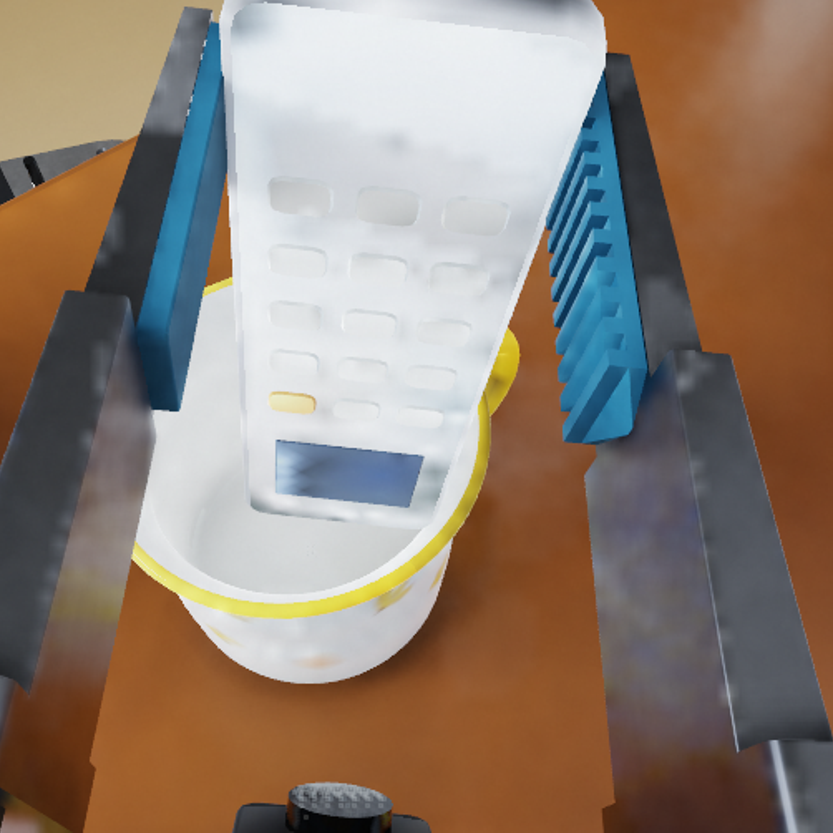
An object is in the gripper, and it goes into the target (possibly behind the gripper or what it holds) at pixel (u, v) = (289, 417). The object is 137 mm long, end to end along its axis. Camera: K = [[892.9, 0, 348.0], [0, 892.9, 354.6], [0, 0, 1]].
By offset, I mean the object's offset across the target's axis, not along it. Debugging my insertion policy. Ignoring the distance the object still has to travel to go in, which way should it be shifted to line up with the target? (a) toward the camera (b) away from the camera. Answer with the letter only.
b
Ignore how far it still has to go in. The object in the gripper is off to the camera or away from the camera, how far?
To the camera, 27 mm.
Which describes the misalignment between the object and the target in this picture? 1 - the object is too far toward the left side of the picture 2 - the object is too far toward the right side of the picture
2
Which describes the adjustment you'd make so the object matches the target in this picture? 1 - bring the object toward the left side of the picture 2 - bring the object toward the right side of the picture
1
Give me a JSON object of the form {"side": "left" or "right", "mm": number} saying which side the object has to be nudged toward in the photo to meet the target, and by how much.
{"side": "left", "mm": 9}
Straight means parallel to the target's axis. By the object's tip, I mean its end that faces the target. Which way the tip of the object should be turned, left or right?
It should be turned to the right.
